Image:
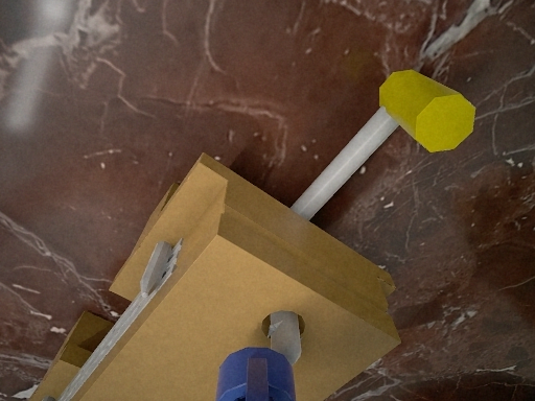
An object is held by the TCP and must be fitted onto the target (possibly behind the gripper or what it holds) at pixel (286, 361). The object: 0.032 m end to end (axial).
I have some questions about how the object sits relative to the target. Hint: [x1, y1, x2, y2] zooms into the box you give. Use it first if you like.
[200, 281, 320, 401]
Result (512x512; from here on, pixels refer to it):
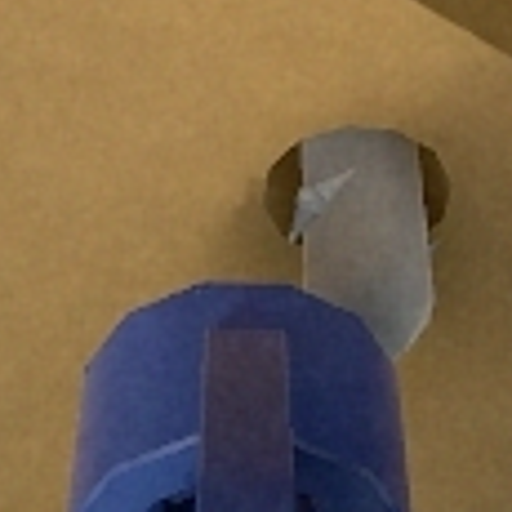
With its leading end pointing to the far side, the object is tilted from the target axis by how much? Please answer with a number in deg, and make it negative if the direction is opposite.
5
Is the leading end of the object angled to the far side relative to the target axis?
yes
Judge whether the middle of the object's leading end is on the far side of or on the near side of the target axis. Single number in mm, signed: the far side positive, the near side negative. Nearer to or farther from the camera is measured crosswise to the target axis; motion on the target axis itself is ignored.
0.0
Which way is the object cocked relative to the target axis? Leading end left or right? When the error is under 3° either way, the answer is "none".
none
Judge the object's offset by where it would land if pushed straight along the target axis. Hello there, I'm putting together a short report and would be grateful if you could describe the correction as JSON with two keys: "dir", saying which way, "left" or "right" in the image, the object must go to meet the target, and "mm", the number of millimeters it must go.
{"dir": "right", "mm": 9.1}
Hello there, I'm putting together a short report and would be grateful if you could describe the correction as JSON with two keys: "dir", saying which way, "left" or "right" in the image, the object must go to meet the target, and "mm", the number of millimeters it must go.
{"dir": "right", "mm": 9.1}
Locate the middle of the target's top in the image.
(371, 342)
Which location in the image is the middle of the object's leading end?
(240, 392)
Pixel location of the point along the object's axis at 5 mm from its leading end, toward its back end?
(239, 456)
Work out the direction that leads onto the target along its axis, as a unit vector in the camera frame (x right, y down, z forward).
[-0.01, -0.49, 0.87]
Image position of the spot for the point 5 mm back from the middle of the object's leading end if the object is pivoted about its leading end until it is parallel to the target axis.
(239, 461)
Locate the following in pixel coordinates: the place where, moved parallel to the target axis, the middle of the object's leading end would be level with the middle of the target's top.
(241, 346)
